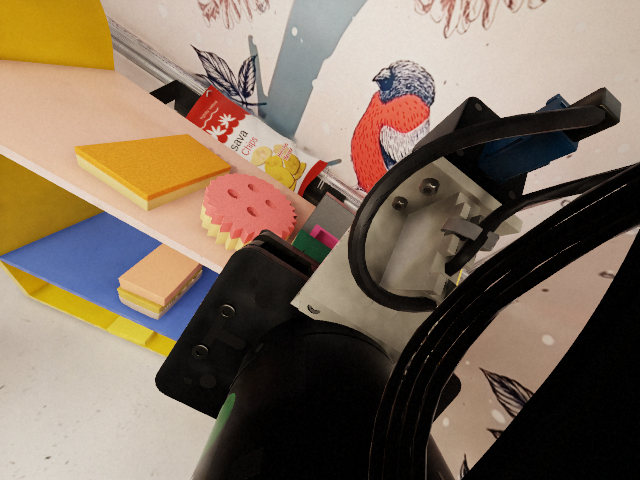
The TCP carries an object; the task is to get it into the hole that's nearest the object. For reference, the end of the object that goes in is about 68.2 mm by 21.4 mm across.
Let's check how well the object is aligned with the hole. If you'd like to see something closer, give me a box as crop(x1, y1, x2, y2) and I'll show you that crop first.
crop(260, 170, 400, 310)
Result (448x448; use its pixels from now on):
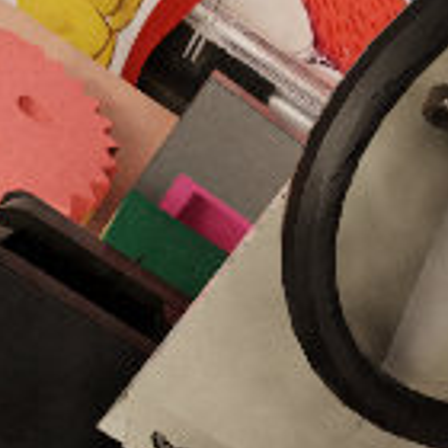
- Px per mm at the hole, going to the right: 2.6
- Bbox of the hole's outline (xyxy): [161, 190, 340, 335]
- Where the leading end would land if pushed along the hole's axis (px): (191, 256)
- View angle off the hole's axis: 21°
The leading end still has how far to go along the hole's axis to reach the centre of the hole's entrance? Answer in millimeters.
Hard to tell at this size: probably 0 to 18 mm. A closer look would help.
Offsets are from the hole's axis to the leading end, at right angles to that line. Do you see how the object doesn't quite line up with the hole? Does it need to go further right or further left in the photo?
It needs to go further right.
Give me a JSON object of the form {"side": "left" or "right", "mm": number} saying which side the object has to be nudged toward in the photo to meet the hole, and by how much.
{"side": "right", "mm": 23.1}
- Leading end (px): (191, 257)
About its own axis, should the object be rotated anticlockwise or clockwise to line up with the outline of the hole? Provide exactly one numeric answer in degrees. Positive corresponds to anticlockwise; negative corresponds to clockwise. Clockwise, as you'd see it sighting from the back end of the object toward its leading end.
-1
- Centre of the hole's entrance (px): (250, 265)
